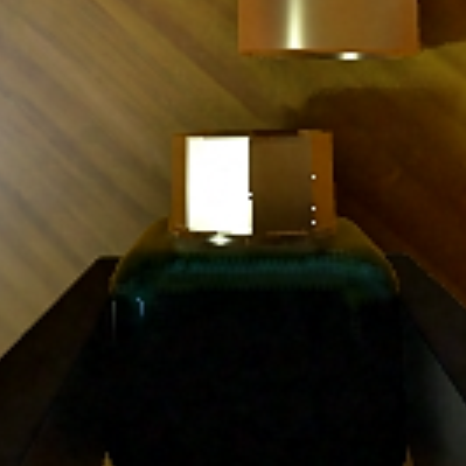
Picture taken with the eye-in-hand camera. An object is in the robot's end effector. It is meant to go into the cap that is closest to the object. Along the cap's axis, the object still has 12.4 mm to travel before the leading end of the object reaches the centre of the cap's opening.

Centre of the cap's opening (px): (326, 56)
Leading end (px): (251, 131)
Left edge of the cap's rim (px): (247, 55)
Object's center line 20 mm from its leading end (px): (252, 263)
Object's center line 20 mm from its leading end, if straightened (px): (250, 261)
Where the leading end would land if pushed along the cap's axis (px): (251, 54)
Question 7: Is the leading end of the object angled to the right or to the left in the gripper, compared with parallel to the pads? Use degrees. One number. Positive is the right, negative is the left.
+1
